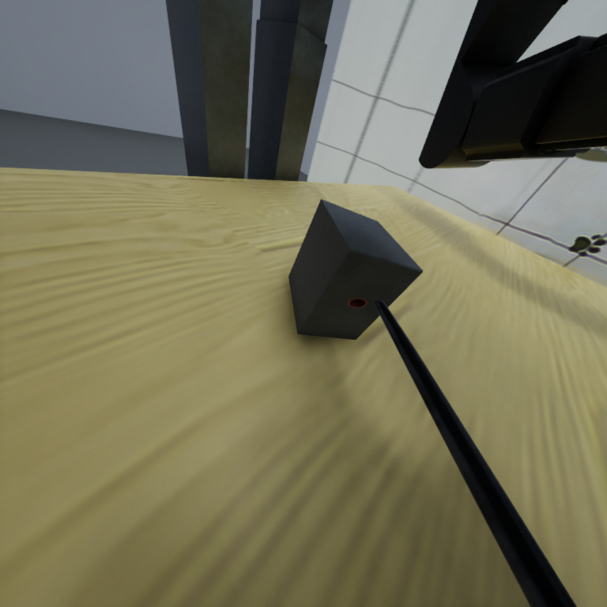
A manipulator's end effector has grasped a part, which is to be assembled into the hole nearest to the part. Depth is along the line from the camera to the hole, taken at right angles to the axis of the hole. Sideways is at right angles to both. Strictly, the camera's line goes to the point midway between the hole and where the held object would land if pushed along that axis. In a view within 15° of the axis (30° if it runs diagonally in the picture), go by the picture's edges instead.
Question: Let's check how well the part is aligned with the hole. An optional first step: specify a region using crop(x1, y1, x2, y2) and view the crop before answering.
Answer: crop(300, 240, 470, 410)
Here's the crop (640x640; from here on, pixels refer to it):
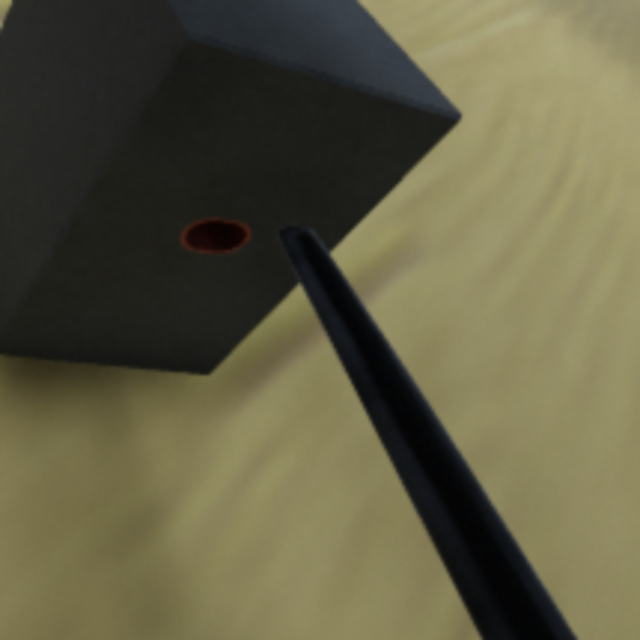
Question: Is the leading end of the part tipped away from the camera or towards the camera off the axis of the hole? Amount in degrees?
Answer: away, 3 degrees
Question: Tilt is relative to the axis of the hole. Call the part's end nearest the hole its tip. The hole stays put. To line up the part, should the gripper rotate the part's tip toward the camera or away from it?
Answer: Rotate the tip 3° toward the camera.
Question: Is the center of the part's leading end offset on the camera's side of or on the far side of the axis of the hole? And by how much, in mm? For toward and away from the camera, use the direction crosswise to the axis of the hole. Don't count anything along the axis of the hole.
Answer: camera's side, 3 mm
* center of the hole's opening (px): (216, 236)
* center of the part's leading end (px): (292, 228)
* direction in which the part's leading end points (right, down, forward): [-0.12, -0.70, 0.71]
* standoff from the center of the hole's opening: 6 mm
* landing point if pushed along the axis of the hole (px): (270, 188)
